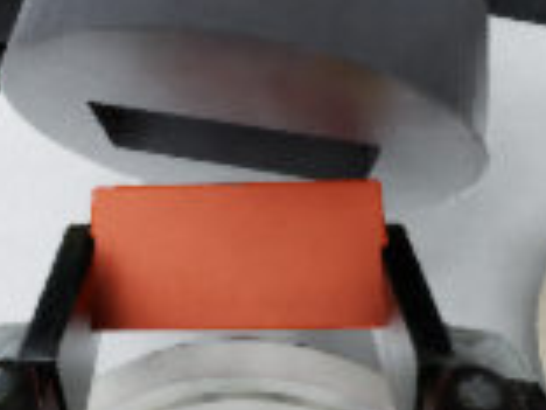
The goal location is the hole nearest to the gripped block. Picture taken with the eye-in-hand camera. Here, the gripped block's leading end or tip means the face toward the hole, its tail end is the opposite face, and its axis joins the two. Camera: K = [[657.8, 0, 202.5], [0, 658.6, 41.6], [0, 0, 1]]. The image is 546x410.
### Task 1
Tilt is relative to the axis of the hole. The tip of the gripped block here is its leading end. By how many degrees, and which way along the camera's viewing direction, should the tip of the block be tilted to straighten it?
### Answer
8° away from the camera
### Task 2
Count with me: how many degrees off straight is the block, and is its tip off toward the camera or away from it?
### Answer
8 degrees, toward the camera.
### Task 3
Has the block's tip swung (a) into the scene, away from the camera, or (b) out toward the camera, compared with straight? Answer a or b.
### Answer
b
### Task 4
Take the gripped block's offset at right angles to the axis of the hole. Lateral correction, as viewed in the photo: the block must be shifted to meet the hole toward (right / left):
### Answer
Left
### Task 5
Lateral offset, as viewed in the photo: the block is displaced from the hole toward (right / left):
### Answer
Right
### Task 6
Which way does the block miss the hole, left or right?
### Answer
right
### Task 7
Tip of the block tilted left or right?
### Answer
Left
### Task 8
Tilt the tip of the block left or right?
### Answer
Right
